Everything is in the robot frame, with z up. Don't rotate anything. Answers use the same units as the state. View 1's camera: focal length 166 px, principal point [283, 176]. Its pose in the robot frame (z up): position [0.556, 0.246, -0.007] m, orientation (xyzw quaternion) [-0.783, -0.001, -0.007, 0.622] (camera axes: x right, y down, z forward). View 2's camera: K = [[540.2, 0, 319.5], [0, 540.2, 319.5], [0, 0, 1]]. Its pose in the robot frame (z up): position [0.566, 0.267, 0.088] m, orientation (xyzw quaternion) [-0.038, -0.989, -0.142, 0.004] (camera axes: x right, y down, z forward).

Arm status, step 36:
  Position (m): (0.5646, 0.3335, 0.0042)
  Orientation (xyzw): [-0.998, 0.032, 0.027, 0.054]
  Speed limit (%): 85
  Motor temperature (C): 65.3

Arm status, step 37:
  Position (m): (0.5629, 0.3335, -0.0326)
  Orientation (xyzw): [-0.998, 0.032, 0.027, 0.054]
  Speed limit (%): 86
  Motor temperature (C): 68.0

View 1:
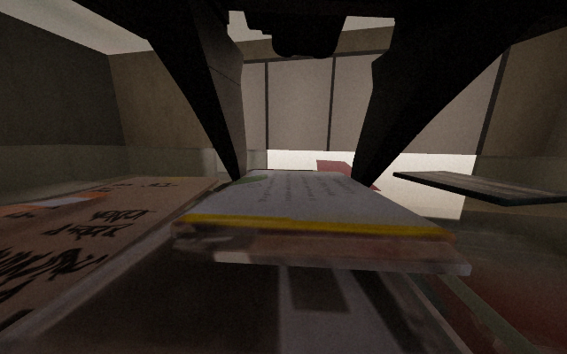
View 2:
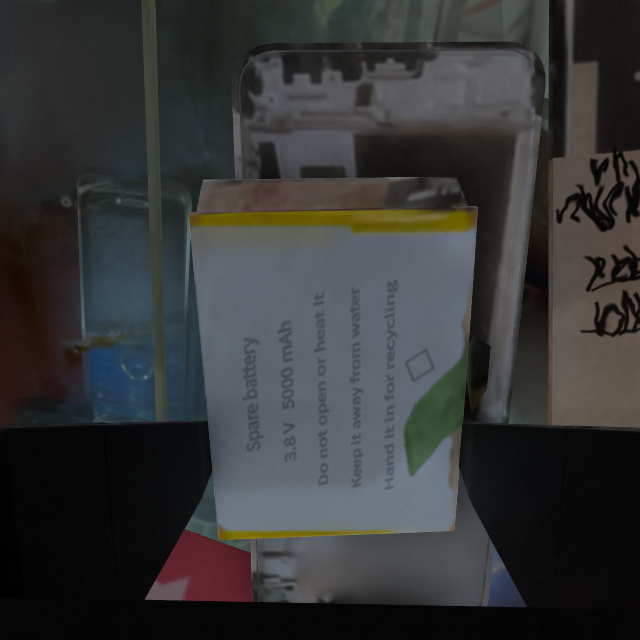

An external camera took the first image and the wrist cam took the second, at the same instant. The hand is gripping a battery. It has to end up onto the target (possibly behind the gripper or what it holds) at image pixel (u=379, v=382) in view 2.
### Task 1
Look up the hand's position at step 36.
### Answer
(0.5646, 0.3335, 0.0042)
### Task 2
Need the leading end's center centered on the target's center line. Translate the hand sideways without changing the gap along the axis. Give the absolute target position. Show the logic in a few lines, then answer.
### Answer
Now at (0.5629, 0.3335, -0.0326)
Move by (-0.0108, 0.0050, 0.0000)
x: 0.5629 - 0.0108 = 0.5521
y: 0.3335 + 0.0050 = 0.3385
z: -0.0326 + 0.0000 = -0.0326
Answer: (0.5521, 0.3385, -0.0326)
